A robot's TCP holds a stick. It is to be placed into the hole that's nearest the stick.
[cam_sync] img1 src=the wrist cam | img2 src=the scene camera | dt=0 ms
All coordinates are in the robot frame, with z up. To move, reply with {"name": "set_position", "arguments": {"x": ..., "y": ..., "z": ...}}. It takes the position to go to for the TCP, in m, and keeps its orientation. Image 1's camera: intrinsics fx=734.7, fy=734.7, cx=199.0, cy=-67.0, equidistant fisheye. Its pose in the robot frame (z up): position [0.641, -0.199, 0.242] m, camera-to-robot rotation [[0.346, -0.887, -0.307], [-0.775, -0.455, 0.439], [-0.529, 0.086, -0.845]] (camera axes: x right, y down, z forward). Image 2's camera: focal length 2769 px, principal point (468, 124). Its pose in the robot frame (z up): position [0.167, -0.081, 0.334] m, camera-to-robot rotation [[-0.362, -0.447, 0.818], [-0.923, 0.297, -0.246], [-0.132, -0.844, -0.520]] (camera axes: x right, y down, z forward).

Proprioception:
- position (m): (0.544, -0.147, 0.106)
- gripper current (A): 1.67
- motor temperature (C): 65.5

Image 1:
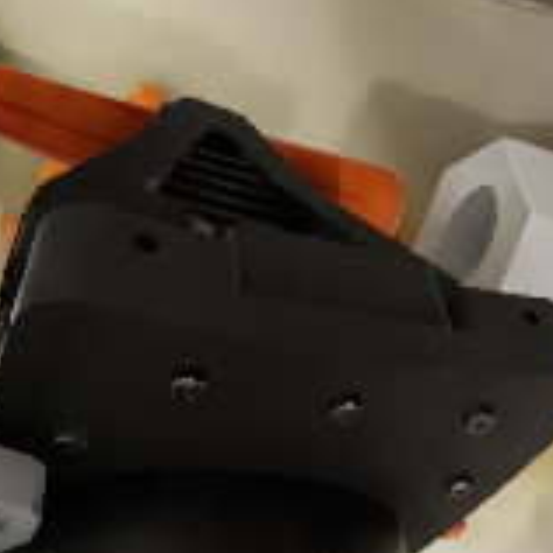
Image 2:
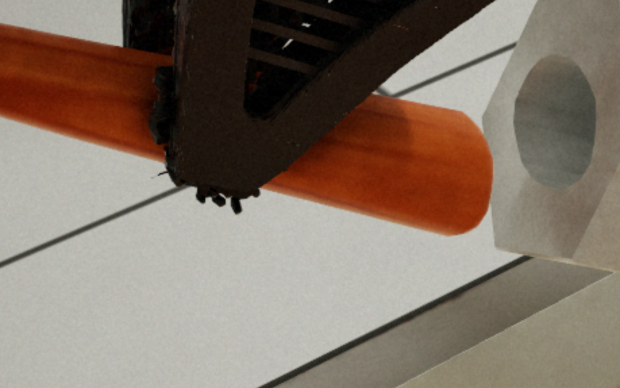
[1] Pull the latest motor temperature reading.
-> 65.5 C
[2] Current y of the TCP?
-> -0.147
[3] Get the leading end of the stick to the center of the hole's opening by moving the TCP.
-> {"name": "set_position", "arguments": {"x": 0.551, "y": -0.166, "z": 0.106}}
